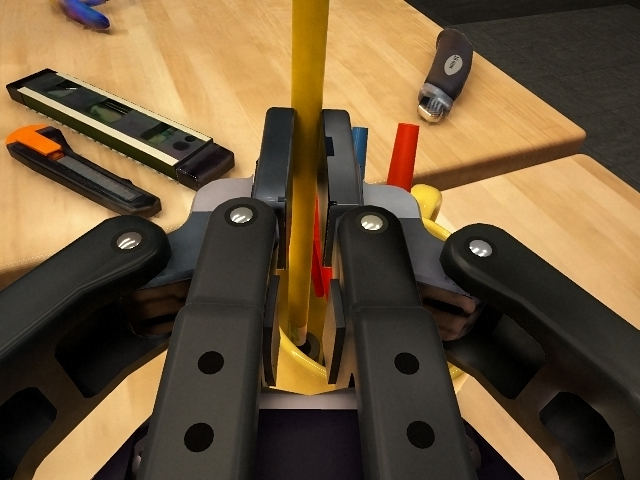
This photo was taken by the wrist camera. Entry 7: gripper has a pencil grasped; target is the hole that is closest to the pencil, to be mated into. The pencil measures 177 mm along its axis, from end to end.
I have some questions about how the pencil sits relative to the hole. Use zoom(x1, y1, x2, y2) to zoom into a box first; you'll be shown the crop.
zoom(250, 310, 350, 410)
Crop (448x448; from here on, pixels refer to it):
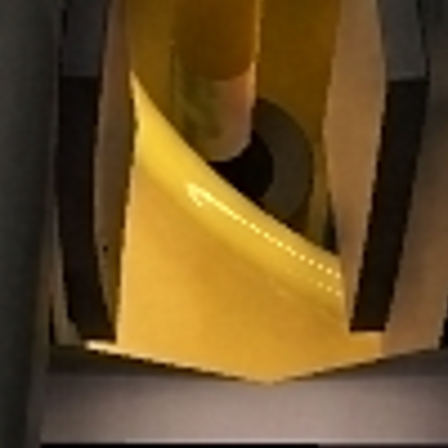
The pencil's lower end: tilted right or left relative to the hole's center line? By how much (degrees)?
Right, 1 deg
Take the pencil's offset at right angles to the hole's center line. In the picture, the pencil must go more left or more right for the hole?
More right
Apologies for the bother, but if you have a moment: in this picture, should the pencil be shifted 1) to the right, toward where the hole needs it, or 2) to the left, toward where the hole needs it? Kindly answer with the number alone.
1
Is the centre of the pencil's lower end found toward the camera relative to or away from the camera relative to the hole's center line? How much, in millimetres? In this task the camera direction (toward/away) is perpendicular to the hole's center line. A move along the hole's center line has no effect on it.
Toward, 3.2 mm
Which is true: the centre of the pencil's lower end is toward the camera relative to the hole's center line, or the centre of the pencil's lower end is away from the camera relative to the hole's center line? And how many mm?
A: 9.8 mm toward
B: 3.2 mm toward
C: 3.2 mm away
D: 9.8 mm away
B
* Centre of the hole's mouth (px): (232, 162)
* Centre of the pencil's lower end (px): (210, 127)
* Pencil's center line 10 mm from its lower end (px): (212, 69)
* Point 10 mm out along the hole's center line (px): (236, 108)
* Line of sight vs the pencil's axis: 31 deg
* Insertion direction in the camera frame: [-0.07, 0.69, 0.72]
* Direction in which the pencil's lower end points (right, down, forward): [-0.06, 0.68, 0.73]
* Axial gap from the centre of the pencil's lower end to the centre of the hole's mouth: 11.6 mm
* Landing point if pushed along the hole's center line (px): (206, 189)
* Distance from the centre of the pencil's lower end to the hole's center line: 4.0 mm
